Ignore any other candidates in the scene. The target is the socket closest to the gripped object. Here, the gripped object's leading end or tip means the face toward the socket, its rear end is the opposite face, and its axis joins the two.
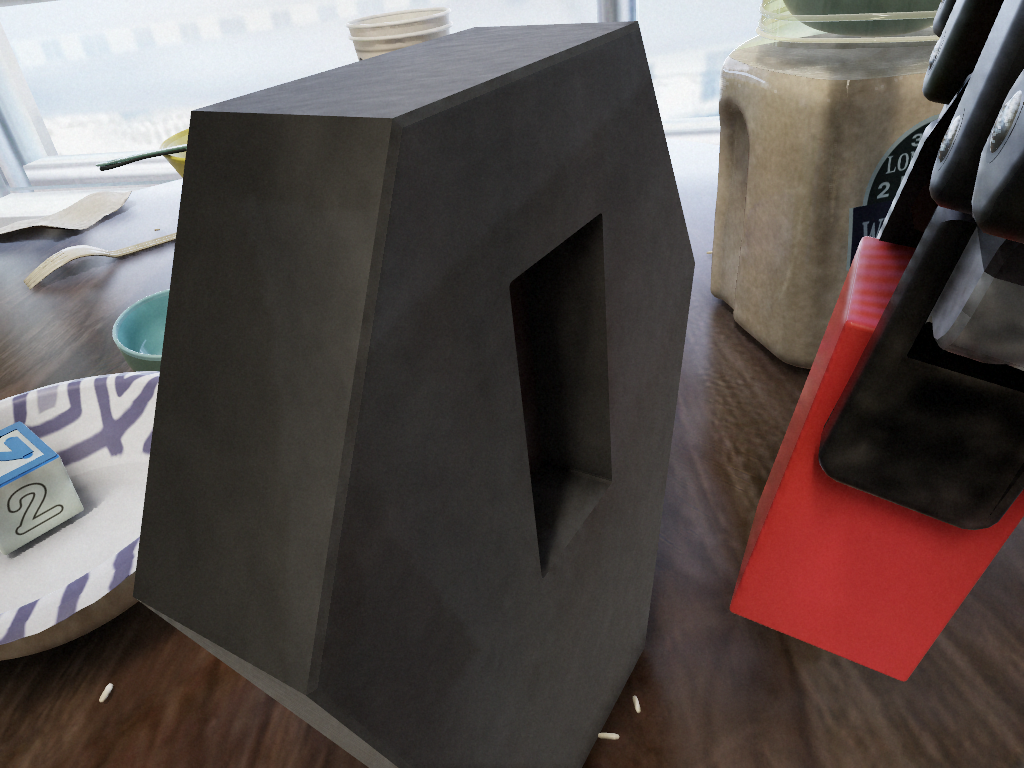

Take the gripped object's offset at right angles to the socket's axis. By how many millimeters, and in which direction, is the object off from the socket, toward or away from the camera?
3.8 mm away from the camera

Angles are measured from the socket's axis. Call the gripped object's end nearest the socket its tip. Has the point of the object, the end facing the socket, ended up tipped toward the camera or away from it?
Toward the camera

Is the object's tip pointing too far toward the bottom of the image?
No

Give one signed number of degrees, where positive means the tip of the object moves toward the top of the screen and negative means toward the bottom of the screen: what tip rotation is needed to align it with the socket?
-5.3

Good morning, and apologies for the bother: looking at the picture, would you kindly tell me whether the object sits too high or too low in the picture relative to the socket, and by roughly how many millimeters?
Too high, by 3.5 mm
